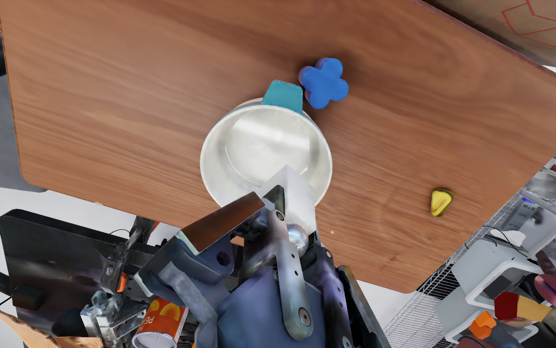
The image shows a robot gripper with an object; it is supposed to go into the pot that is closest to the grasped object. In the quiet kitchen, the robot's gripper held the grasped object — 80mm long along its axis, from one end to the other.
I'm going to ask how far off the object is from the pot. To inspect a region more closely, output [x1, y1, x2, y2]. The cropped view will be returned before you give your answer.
[140, 50, 410, 320]
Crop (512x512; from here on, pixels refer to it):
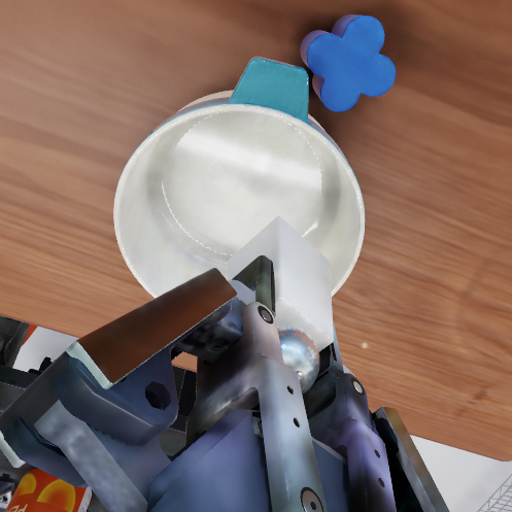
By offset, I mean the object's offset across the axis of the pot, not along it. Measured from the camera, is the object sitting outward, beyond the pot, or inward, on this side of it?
Outward
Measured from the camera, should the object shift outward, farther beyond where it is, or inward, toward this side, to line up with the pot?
Inward
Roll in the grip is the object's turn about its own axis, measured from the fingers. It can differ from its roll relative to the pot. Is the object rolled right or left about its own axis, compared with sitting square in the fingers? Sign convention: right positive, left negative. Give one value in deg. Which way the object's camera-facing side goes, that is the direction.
1
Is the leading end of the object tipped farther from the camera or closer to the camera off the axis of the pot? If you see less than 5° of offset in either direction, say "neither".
neither
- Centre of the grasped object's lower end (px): [278, 260]
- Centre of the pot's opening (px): [239, 232]
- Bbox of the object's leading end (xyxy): [225, 213, 330, 303]
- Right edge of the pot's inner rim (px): [359, 237]
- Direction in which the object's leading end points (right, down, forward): [0.01, -0.46, 0.89]
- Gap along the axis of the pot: 12 mm
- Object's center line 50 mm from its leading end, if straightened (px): [280, 329]
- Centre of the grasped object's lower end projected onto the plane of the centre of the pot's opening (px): [277, 248]
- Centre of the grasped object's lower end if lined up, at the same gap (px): [238, 244]
